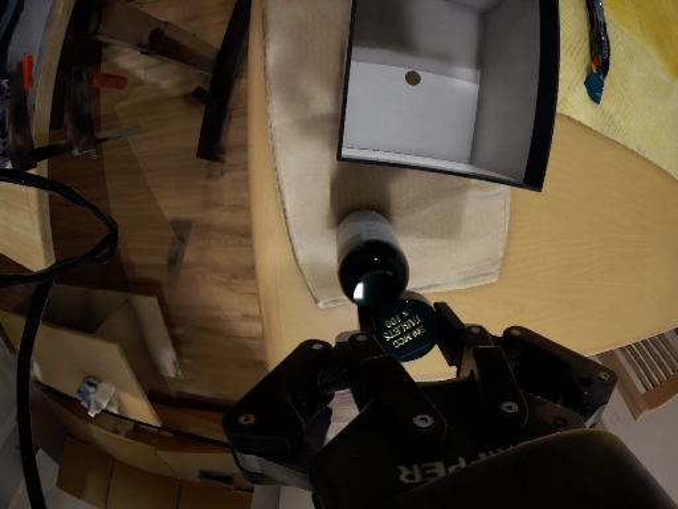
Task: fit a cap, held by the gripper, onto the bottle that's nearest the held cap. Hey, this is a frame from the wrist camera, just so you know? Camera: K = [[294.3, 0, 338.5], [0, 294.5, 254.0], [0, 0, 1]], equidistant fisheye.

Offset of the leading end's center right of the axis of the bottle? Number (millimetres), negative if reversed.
+9
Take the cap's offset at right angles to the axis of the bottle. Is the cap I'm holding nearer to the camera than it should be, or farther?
It's farther than it should be.
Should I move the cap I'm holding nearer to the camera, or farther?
I should move it nearer.
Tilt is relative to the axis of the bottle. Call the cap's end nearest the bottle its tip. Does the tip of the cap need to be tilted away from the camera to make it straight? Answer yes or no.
no
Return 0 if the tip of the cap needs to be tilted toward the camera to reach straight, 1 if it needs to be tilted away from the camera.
0
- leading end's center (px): (402, 322)
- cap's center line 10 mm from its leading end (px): (405, 330)
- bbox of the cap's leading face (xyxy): [368, 290, 435, 351]
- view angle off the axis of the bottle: 33°
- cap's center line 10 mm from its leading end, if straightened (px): (405, 333)
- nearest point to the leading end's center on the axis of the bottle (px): (382, 311)
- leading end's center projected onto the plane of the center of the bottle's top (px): (397, 306)
